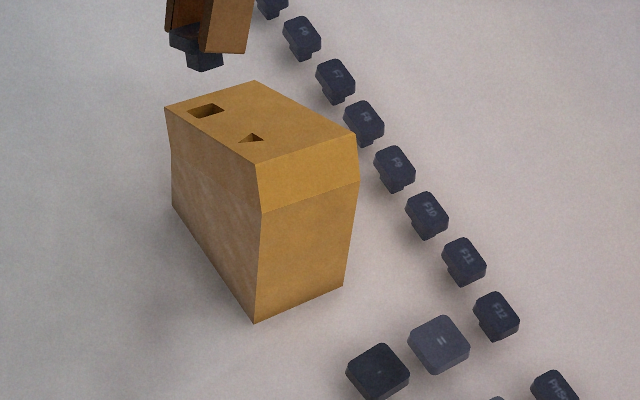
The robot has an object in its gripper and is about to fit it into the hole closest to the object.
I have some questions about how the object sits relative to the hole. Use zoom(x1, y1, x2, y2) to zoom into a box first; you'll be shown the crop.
zoom(160, 40, 280, 160)
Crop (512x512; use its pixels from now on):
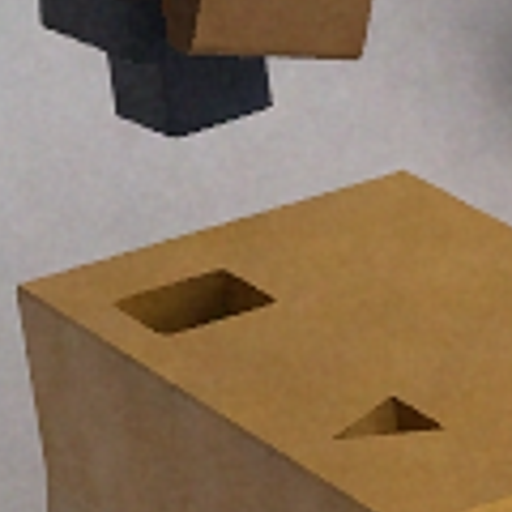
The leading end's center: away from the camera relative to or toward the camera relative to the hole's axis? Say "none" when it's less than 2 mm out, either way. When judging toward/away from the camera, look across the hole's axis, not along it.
Toward
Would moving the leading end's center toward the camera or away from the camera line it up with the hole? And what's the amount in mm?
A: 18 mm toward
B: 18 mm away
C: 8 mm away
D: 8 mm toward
C
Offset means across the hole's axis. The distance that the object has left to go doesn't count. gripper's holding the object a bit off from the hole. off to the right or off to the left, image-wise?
to the right
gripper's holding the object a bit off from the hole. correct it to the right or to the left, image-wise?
to the left
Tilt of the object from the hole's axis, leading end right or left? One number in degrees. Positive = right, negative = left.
0
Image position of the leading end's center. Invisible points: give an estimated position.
(194,109)
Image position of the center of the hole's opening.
(193,302)
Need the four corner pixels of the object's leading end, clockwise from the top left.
(111,113), (212,80), (277,105), (175,140)
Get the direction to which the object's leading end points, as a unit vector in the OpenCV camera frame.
[0.10, 0.90, 0.42]
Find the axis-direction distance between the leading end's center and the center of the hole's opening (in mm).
17
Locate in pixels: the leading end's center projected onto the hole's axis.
(159,80)
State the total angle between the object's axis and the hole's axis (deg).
0
